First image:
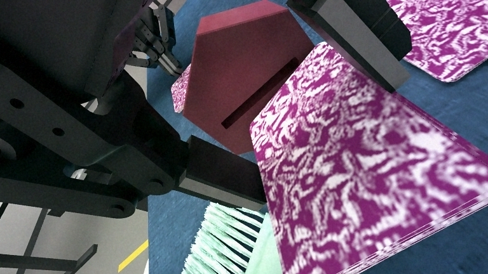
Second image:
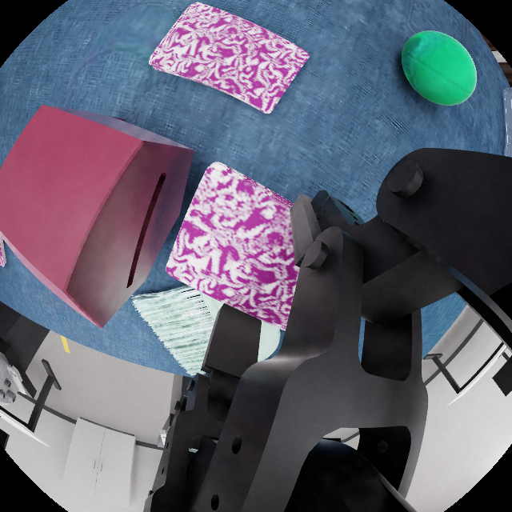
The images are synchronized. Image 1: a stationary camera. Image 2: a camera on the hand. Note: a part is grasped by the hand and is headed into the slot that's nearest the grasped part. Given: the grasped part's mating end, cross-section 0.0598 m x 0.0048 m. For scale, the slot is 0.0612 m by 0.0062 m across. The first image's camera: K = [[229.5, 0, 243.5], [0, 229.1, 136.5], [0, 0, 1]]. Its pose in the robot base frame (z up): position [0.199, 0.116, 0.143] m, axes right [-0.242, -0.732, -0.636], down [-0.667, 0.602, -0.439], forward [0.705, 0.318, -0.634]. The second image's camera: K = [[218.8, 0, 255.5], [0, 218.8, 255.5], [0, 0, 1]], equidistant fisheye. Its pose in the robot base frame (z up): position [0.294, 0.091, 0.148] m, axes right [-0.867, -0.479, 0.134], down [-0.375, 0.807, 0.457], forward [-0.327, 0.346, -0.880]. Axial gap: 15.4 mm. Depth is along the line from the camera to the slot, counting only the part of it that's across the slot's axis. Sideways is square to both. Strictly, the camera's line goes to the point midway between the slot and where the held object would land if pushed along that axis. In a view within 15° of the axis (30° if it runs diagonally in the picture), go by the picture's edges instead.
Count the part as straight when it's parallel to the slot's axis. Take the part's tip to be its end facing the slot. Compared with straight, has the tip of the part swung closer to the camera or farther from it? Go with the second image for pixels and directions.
closer

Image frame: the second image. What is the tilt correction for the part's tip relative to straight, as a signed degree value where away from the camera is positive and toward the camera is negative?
+2.9°

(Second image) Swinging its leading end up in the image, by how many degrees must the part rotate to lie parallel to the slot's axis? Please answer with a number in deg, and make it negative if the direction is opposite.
-0.2

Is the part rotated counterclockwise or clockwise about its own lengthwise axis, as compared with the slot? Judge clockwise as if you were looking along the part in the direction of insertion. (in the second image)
Counterclockwise

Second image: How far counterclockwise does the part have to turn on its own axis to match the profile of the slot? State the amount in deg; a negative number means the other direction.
-11.6

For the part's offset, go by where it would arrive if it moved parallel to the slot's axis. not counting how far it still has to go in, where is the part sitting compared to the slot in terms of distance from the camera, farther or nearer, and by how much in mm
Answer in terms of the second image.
nearer, 6.3 mm

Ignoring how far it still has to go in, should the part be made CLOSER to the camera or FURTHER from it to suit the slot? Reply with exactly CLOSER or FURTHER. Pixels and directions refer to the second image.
FURTHER
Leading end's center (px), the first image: [283, 89]
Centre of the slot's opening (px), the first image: [257, 95]
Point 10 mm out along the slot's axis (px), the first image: [260, 102]
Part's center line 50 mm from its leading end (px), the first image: [318, 150]
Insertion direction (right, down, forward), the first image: [-0.11, -0.57, 0.82]
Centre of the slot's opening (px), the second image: [141, 236]
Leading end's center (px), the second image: [182, 223]
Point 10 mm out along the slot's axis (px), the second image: [160, 247]
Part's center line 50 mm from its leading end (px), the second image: [286, 278]
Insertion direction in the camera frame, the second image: [-0.88, -0.46, -0.14]
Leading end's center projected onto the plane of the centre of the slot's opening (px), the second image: [151, 207]
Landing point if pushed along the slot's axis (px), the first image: [276, 79]

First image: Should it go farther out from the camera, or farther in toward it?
Farther out from the camera, 3.7 mm.

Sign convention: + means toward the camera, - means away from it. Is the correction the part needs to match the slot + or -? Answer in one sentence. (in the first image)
The correction is -.

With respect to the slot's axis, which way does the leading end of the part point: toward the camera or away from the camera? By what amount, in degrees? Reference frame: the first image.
Toward, 2.8°
